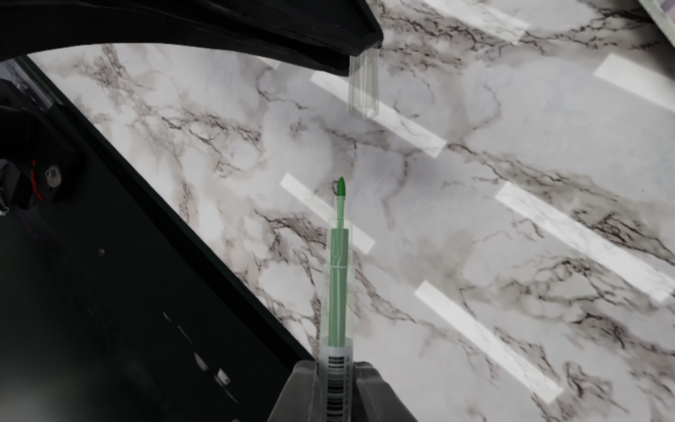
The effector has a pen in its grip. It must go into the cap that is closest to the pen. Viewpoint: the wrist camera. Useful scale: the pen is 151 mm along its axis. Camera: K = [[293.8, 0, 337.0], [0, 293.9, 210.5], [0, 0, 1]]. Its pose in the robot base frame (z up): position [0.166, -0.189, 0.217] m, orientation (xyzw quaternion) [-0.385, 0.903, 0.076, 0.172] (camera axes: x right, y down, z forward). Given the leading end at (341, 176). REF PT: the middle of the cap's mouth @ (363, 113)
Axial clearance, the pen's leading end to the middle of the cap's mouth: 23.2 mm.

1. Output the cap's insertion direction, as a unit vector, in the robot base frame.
[0.73, -0.68, -0.11]
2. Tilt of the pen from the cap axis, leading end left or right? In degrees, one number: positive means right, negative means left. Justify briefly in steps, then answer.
Leading end at (341, 176)
50 mm back along its center line: (336, 346)
If it were straight, that would be at (337, 347)
The difference has a component of 1.3 px left
At about 3.47 px/mm, that's 1.3 / 3.47 = 0.4 mm
Its rear end leans asin(0.4 / 50) = 0° that way
So: 0
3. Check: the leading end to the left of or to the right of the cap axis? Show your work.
Leading end at (341, 176), cap at (363, 113)
Gap along the axis ≈ 23.2 mm
Pushed straight in, it lands at (343, 103)
Its miss has a component of 19.8 px left
Scale that way ≈ 3.09 px/mm
Offset = 19.8 / 3.09 = 6.4 mm
So: left
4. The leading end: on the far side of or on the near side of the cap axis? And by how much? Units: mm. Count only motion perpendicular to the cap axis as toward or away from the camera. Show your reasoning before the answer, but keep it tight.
Leading end at (341, 176), cap at (363, 113)
Gap along the axis ≈ 23.2 mm
Pushed straight in, it lands at (343, 103)
Its miss has a component of 9.2 px to the near side
Scale that way ≈ 1.4 px/mm
Offset = 9.2 / 1.4 = 6.6 mm
So: 6.6 mm to the near side
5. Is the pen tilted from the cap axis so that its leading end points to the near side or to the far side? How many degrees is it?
1 degree to the near side
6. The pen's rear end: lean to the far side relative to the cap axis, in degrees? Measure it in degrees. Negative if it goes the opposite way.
1
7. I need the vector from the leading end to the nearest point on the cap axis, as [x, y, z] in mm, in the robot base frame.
[-3.4, -2.2, -8.3]
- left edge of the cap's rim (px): (350, 113)
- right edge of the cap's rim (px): (375, 113)
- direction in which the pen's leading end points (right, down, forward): [0.03, -0.99, 0.10]
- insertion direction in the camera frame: [0.03, -0.99, 0.11]
